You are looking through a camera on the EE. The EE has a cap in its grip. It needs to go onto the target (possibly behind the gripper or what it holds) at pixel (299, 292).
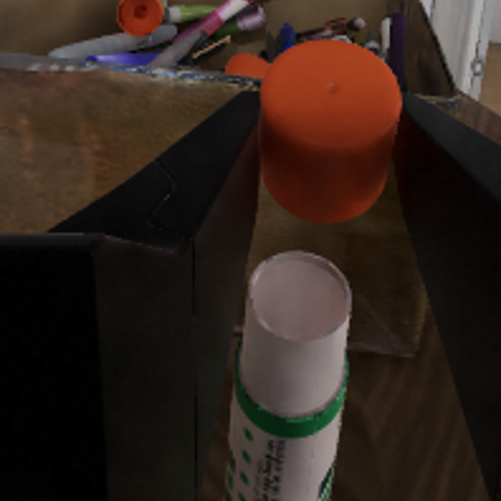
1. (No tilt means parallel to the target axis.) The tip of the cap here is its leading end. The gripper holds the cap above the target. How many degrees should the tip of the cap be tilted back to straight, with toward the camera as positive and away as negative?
+22°
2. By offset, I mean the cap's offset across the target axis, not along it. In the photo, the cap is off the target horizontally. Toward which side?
The right side
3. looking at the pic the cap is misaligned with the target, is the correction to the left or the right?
to the left
